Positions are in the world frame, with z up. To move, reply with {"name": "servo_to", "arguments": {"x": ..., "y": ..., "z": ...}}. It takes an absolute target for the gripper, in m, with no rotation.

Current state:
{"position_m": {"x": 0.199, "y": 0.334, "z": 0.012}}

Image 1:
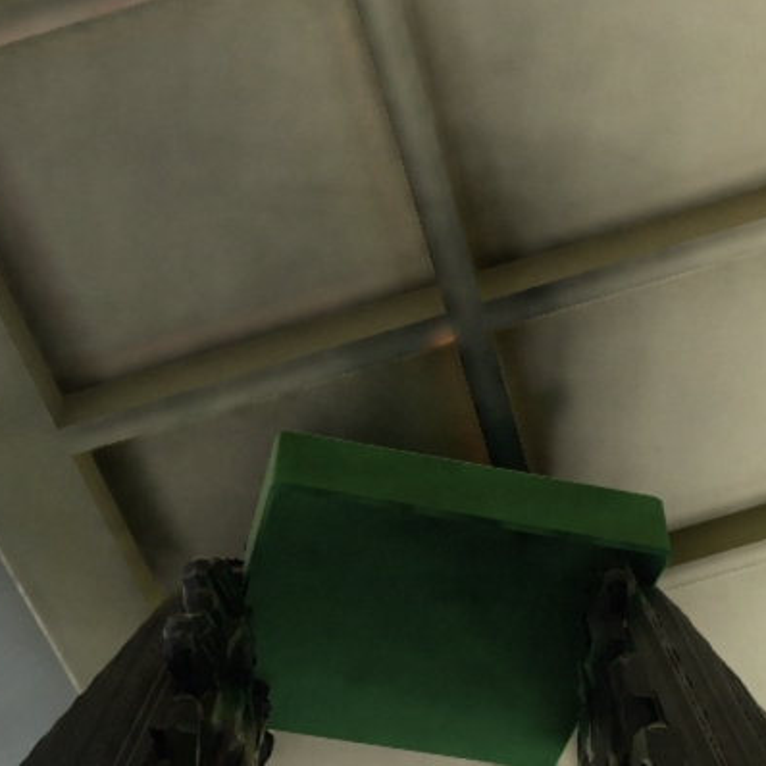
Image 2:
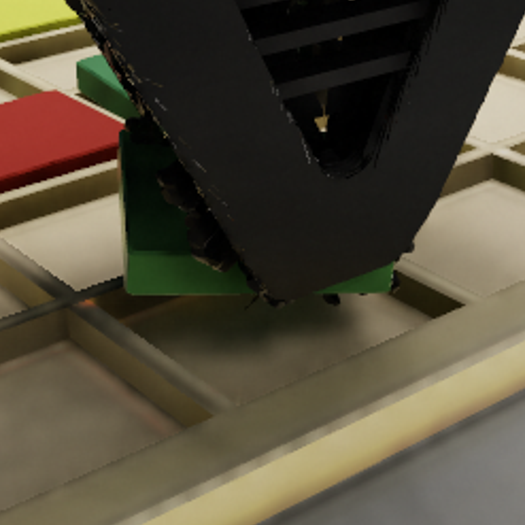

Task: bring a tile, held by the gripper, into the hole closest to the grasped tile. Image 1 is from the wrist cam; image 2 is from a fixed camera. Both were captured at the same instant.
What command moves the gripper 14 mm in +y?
{"name": "servo_to", "arguments": {"x": 0.199, "y": 0.348, "z": 0.012}}

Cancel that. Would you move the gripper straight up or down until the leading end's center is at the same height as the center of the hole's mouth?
{"name": "servo_to", "arguments": {"x": 0.199, "y": 0.334, "z": 0.006}}
